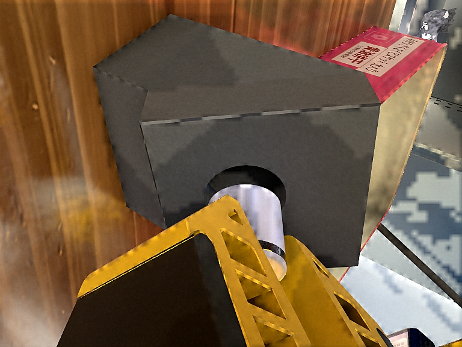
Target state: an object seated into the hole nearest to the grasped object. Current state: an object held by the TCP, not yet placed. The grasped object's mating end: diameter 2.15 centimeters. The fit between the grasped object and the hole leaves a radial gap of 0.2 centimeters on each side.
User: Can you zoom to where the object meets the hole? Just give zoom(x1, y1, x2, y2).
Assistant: zoom(150, 120, 320, 290)
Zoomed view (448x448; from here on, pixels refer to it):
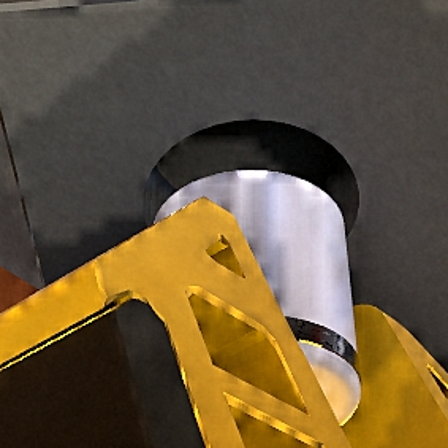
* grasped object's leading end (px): (248, 226)
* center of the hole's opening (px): (251, 206)
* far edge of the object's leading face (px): (250, 279)
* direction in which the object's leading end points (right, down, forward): [-0.01, -0.76, 0.65]
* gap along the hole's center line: 5.4 mm
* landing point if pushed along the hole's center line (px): (246, 195)
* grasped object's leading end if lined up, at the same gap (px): (252, 237)
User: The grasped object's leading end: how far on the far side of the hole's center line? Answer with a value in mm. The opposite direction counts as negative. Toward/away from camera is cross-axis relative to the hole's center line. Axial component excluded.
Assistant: -1.7
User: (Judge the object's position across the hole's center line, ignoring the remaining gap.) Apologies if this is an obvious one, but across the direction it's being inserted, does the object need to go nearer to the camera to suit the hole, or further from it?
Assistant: further
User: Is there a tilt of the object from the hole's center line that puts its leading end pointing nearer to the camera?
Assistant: yes
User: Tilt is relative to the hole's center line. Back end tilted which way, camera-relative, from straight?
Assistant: Away from the camera.
